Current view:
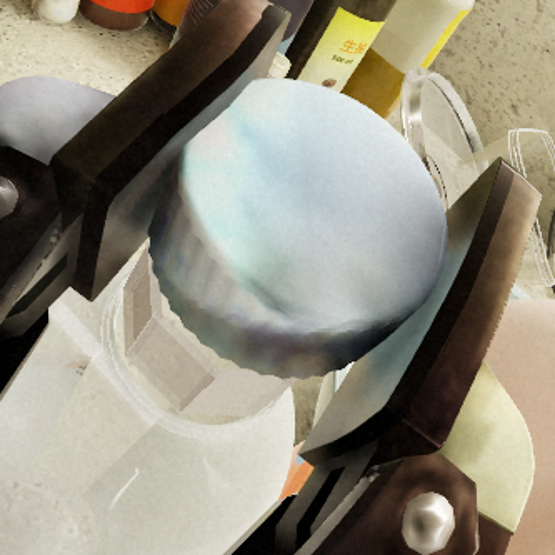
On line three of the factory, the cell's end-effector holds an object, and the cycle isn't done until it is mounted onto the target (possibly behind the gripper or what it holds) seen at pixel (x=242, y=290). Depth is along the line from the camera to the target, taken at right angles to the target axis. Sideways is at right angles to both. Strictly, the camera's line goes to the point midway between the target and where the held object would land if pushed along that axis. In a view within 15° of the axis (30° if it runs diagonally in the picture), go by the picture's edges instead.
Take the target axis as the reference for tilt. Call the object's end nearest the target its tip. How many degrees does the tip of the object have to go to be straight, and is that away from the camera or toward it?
9°, toward the camera
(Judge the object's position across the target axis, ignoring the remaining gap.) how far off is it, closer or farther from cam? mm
farther, 2.3 mm
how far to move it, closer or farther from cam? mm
closer, 2.3 mm
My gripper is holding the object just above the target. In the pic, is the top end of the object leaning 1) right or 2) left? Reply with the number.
2
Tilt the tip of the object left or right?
Left
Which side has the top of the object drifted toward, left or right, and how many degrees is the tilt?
Left, 2°
